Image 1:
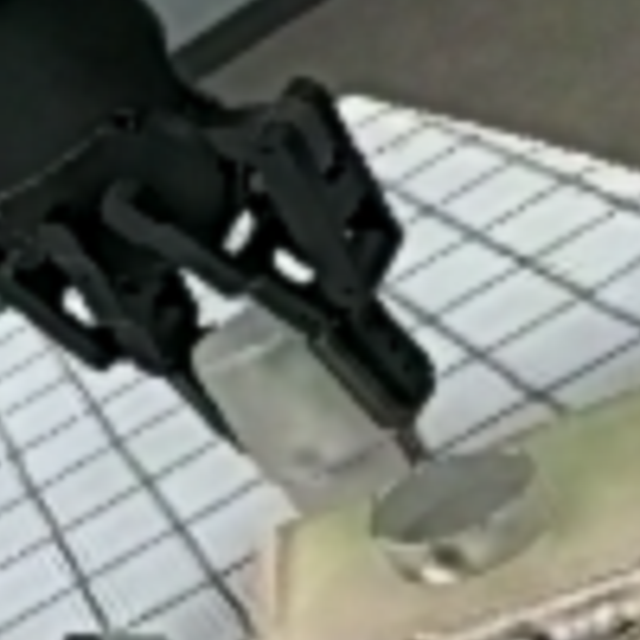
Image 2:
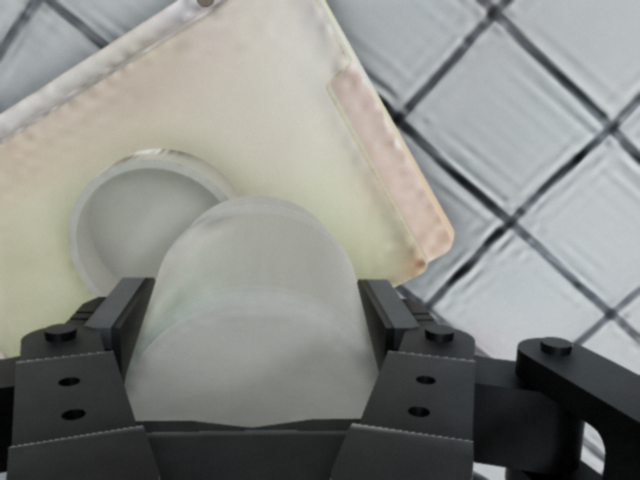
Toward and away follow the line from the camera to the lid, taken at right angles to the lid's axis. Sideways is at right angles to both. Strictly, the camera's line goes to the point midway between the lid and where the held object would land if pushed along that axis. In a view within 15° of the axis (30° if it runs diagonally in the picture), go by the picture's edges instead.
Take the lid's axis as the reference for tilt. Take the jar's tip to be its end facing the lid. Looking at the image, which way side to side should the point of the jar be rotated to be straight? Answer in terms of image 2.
Right
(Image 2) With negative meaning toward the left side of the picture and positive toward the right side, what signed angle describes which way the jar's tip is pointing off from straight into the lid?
-5°
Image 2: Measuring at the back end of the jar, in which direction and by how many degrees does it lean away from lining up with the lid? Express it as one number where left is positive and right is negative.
-5°
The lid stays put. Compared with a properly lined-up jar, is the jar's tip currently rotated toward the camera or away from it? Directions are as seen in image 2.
The tip is rotated 3° toward the camera.
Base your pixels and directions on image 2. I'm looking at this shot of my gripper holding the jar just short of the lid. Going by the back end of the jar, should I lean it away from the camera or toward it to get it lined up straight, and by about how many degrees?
Toward the camera, 3°
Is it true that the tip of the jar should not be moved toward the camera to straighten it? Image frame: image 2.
Yes
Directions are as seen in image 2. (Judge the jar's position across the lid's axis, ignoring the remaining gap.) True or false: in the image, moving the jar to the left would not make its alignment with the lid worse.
True
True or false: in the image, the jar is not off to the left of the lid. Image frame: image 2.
True
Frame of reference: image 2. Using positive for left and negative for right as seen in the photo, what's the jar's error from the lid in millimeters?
-26.6 mm
